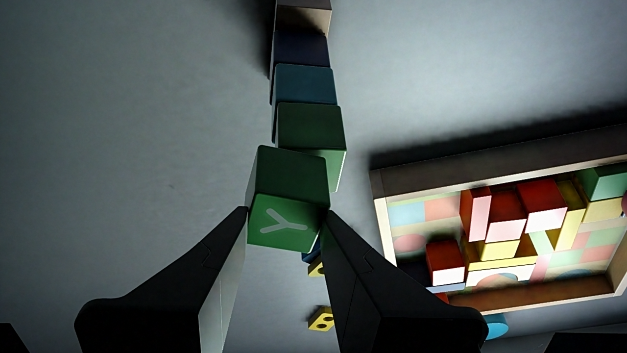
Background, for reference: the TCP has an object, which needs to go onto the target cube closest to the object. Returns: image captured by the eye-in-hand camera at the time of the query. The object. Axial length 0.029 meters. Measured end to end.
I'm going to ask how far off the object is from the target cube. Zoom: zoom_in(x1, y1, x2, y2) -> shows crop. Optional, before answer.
zoom_in(200, 70, 430, 300)
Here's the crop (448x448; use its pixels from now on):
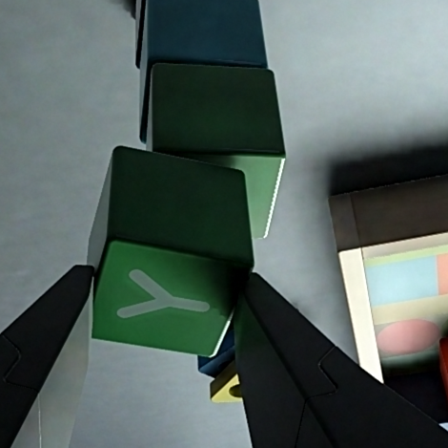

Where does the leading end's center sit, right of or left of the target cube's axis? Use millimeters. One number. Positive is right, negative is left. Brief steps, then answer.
Leading end at [165, 206], target cube at [213, 197]
Gap along the axis ≈ 2.6 mm
Pushed straight on, it lands at [165, 197]
Its miss has a component of 48.7 px left
Scale that way ≈ 4.45 px/mm
Offset = 48.7 / 4.45 = 10.9 mm
Final answer: -10.9

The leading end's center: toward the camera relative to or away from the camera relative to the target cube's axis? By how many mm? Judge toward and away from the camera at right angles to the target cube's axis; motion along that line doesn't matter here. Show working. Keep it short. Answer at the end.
Leading end at [165, 206], target cube at [213, 197]
Gap along the axis ≈ 2.6 mm
Pushed straight on, it lands at [165, 197]
Its miss has a component of 2.3 px toward the camera
Scale that way ≈ 3.01 px/mm
Offset = 2.3 / 3.01 = 0.8 mm
Final answer: Toward, 0.8 mm

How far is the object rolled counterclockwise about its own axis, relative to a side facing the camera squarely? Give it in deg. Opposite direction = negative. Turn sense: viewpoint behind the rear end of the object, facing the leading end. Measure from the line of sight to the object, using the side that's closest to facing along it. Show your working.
Across its leading end, its midline runs from [100, 193] to [227, 218]
Square to the camera, that would run from [99, 206] to [230, 206]
So it's rolled about 14° clockwise
Final answer: -14

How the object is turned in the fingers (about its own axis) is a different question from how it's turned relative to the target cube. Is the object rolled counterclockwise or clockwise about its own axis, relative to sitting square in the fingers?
Clockwise

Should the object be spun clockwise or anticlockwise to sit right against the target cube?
anticlockwise

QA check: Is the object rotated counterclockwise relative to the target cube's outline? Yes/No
No

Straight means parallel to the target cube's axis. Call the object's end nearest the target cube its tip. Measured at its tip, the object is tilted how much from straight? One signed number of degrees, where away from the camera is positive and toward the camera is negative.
+8°

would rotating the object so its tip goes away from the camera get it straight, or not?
no
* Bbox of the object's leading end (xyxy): [87, 141, 247, 263]
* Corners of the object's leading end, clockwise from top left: [114, 141], [247, 168], [210, 263], [87, 241]
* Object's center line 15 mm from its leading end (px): [165, 252]
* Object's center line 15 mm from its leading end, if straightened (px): [166, 259]
